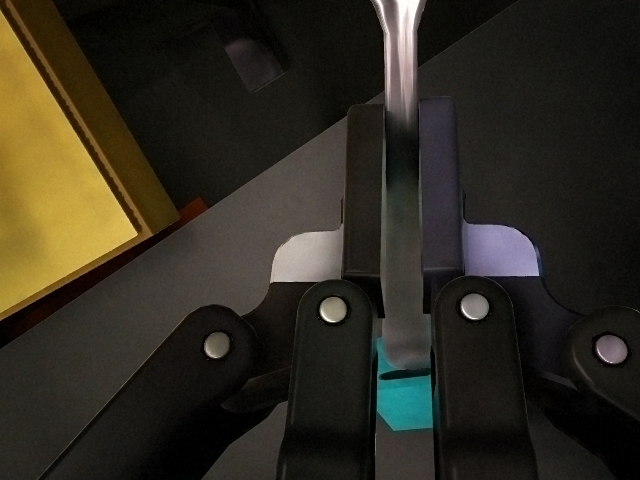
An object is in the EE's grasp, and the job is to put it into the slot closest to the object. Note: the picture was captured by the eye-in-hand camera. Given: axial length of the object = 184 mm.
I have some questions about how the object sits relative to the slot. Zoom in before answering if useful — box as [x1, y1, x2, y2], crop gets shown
[300, 240, 500, 440]
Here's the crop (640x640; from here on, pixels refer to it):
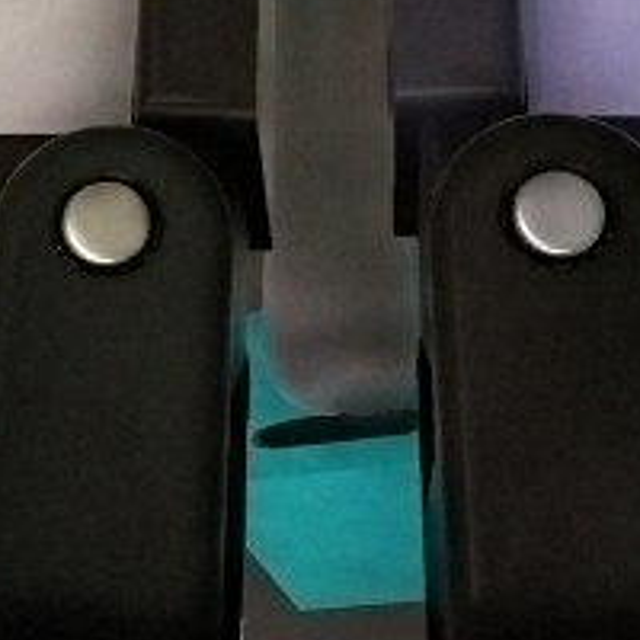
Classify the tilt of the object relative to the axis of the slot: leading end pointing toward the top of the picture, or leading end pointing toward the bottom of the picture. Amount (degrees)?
down, 3°
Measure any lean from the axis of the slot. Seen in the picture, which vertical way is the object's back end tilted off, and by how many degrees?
Up, 3°
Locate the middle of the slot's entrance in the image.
(337, 427)
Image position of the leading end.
(346, 409)
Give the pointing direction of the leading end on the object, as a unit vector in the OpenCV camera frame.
[0.13, 0.67, 0.73]
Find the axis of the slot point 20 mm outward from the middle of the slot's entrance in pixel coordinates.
(275, 334)
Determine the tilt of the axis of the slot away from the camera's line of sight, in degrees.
30°
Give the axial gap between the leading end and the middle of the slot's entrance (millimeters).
3.2 mm
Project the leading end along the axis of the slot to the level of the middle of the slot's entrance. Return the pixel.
(355, 424)
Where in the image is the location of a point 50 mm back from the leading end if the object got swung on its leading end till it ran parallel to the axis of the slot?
(167, 137)
